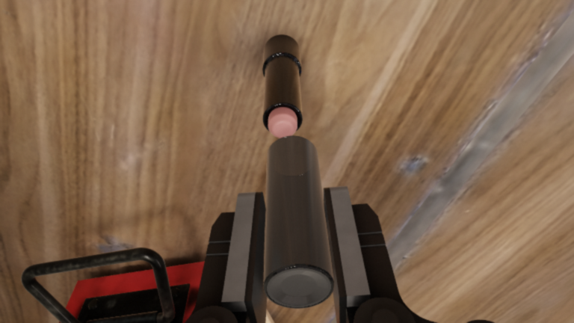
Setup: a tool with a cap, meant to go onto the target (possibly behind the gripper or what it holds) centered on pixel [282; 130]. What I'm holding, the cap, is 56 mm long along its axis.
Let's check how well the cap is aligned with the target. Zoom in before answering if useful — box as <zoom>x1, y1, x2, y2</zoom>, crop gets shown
<zoom>190, 90, 330, 230</zoom>
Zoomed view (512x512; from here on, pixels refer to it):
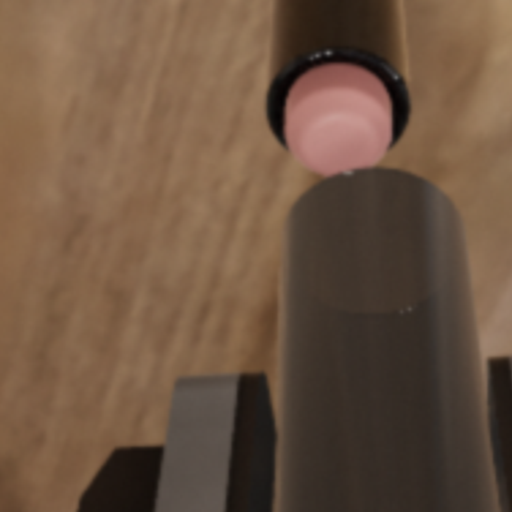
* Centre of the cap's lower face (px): (372, 244)
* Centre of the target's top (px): (338, 148)
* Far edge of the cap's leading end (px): (374, 316)
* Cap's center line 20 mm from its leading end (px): (379, 377)
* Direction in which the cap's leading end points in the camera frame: [-0.02, -0.60, 0.80]
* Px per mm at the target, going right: 9.4
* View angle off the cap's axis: 37°
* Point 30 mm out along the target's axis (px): (341, 344)
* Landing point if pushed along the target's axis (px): (369, 162)
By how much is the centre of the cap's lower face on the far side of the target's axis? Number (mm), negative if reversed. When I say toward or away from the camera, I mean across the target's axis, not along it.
2.1
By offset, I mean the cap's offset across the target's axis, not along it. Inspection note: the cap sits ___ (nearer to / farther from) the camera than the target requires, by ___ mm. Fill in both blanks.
Farther from, 2.1 mm
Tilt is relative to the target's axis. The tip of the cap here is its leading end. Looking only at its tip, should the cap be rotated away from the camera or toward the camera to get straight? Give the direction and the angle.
Toward the camera, 4°
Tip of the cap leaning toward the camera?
No
